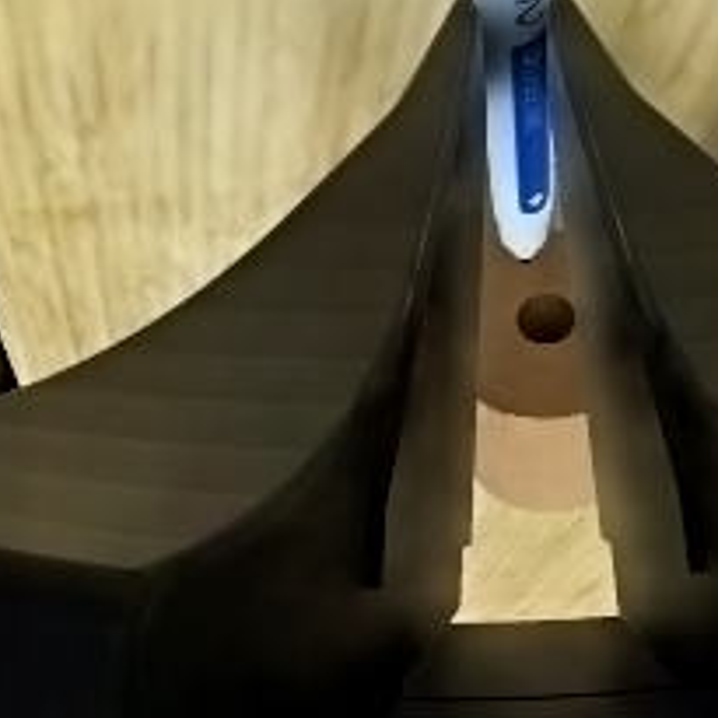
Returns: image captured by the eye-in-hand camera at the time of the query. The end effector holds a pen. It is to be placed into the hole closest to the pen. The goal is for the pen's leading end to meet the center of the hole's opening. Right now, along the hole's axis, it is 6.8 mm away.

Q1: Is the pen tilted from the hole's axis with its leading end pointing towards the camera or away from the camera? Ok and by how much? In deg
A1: 10 degrees away

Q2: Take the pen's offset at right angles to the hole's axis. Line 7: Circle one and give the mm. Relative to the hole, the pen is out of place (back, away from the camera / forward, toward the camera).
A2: Back, away from the camera, 9.5 mm

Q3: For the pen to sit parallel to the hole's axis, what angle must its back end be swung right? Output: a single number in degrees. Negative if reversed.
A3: -1

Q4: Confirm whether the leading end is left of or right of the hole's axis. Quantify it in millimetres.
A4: 3.3 mm left

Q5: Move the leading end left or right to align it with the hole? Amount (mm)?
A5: 3.3 mm right
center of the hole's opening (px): (546, 318)
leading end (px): (525, 260)
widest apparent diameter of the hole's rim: 60 px
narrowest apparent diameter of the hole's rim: 50 px
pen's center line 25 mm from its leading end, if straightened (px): (519, 181)
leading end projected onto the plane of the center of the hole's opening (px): (526, 279)
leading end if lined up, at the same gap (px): (545, 300)
